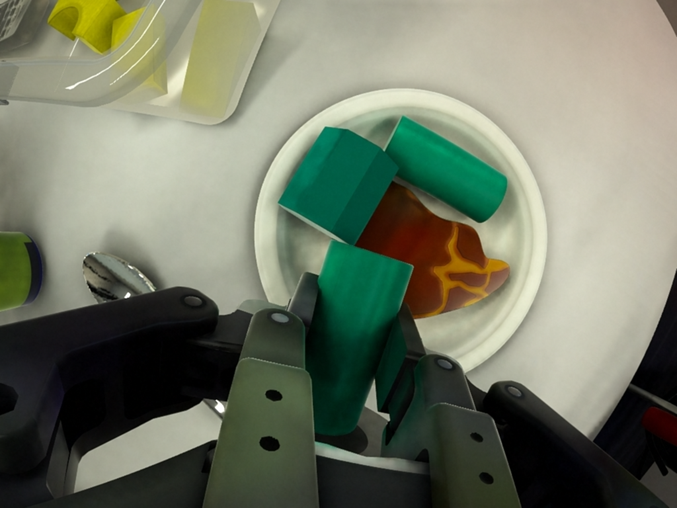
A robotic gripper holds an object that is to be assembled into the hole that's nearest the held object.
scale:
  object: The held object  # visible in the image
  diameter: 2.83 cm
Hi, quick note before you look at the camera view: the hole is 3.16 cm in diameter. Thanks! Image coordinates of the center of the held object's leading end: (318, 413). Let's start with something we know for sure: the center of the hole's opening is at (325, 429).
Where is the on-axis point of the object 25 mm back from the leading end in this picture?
(339, 350)

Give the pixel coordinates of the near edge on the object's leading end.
(310, 431)

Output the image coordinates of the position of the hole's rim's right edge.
(368, 443)

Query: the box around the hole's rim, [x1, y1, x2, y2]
[282, 406, 368, 456]

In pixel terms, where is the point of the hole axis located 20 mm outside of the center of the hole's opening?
(343, 381)

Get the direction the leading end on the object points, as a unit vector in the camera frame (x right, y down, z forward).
[-0.31, 0.95, 0.03]

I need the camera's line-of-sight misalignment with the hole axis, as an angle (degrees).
60.4°

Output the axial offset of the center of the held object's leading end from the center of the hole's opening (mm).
4.7 mm

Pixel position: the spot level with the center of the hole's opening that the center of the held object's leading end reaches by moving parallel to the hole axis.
(314, 424)

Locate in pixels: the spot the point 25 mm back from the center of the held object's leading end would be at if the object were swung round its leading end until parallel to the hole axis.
(340, 351)

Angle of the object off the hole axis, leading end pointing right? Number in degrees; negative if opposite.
+0.4

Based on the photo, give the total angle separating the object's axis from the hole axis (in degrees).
0.4°
